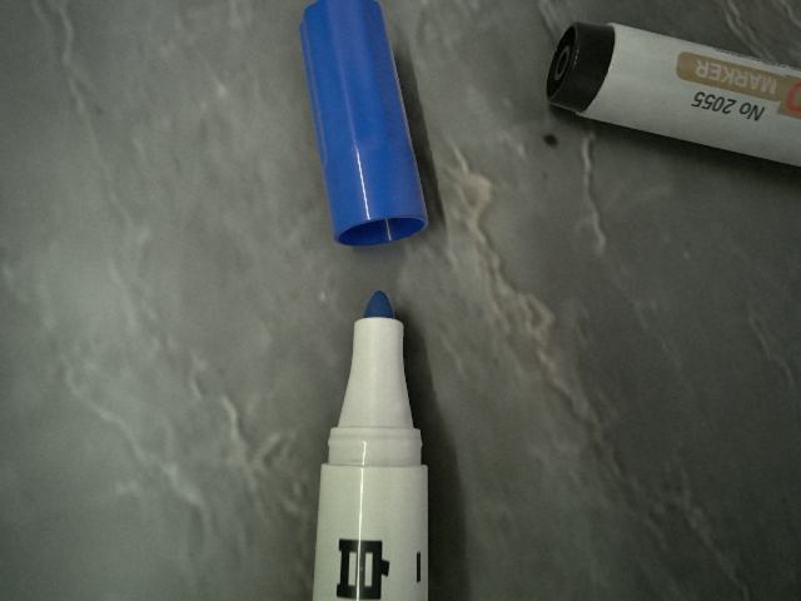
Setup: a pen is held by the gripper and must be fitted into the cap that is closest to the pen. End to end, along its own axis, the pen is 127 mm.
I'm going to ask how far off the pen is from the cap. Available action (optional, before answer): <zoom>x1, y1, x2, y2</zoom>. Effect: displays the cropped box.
<zoom>240, 180, 570, 510</zoom>
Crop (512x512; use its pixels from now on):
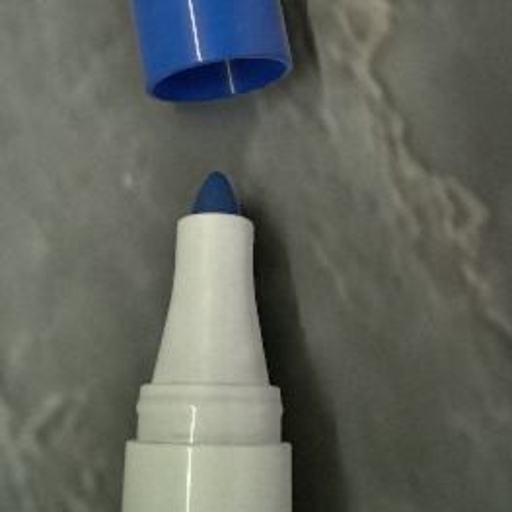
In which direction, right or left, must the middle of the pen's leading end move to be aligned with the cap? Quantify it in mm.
Right, 1.8 mm
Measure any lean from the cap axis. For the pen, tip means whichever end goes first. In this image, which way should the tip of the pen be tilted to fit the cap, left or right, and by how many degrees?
Left, 11 degrees
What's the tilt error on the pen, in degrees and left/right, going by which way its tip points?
11° right
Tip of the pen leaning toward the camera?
No
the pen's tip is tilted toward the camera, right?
no
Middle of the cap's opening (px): (219, 81)
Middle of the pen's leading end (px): (217, 171)
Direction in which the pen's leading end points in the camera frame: [0.02, -0.95, 0.30]
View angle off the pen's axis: 71 degrees
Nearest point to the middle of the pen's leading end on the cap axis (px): (235, 168)
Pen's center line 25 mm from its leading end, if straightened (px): (267, 445)
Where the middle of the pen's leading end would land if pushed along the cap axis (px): (201, 84)
